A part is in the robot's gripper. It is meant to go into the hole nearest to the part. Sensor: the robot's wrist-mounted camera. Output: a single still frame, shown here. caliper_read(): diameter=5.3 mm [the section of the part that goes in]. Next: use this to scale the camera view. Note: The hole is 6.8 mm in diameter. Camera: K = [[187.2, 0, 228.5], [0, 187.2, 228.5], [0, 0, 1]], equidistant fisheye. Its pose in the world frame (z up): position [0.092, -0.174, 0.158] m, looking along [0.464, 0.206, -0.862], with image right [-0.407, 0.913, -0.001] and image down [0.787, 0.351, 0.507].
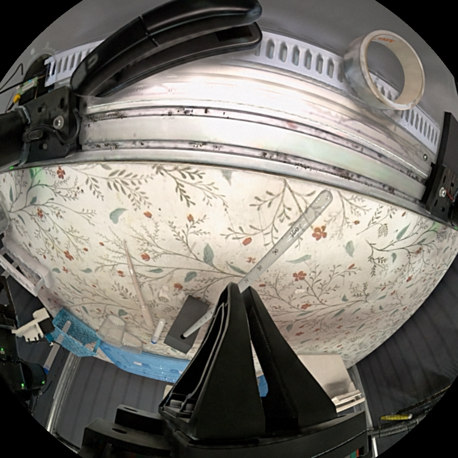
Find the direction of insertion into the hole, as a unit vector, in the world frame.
[1.00, 0.00, 0.00]
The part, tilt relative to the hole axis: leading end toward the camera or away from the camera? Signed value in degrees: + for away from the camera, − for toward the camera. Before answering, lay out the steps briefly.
Leading end at (185,335)
50 mm back along its center line: (197,324)
If it were straight, that would be at (198,314)
The difference has a component of 8.3 px toward the camera
At about 0.88 px/mm, that's 8.3 / 0.88 = 9.4 mm
Its back end leans asin(9.4 / 50) = 11° that way, so its leading end points away from the camera
So: +11
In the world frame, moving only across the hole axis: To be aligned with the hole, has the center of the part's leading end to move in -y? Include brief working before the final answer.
Move right ≈ -1.0 mm, along [0.00, 0.94, 0.33]
Move away from the camera ≈ -3.1 mm, along [0.00, 0.33, -0.94]
y: -1.0 × 0.94 + -3.1 × 0.33 = -2.0 mm
So: Yes
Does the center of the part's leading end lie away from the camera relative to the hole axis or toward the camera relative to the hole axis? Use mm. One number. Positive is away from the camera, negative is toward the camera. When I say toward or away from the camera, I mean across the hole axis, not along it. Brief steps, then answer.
Leading end at (185,335), hole at (183,336)
Gap along the axis ≈ 0.2 mm
Pushed straight in, it lands at (185,335)
Its miss has a component of 2.4 px away from the camera
Scale that way ≈ 0.75 px/mm
Offset = 2.4 / 0.75 = 3.2 mm
So: +3.2
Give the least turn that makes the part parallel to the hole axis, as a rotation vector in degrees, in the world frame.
[0, -12, 1]
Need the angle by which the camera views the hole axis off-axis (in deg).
27°
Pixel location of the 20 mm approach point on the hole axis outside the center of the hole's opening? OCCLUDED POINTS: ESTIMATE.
(187,329)
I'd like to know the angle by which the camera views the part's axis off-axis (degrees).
17°
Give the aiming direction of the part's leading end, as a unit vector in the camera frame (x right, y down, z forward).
[-0.42, 0.66, 0.63]
